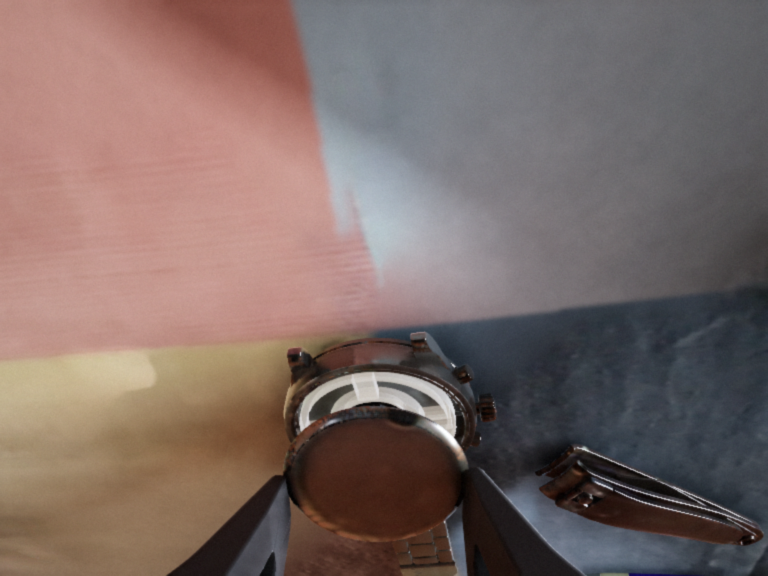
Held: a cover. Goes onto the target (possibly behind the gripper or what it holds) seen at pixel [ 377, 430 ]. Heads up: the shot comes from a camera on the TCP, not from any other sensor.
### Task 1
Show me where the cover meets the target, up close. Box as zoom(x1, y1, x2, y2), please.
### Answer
zoom(220, 276, 520, 576)
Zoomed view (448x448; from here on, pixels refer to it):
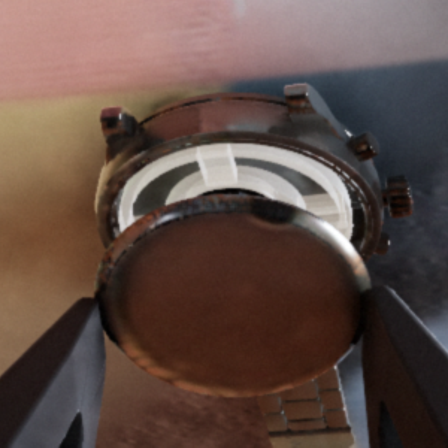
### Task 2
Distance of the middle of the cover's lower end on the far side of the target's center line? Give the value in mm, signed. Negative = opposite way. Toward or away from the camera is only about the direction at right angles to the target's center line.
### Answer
1.0
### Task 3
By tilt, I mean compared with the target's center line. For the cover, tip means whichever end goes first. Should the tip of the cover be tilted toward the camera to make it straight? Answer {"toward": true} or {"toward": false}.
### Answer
{"toward": true}
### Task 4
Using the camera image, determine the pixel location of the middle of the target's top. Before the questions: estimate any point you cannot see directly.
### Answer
(235, 230)
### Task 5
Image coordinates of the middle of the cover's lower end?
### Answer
(233, 297)
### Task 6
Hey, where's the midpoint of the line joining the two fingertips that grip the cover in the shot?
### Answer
(233, 323)
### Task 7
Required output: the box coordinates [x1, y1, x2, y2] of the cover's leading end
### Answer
[97, 190, 370, 388]
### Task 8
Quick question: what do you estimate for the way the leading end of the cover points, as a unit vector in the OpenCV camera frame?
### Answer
[0.02, -0.46, 0.89]
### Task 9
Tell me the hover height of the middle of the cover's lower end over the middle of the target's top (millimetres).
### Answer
10.6 mm
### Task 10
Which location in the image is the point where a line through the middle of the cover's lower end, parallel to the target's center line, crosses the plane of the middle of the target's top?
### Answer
(235, 234)
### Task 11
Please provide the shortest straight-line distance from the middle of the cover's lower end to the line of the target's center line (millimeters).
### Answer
1.0 mm
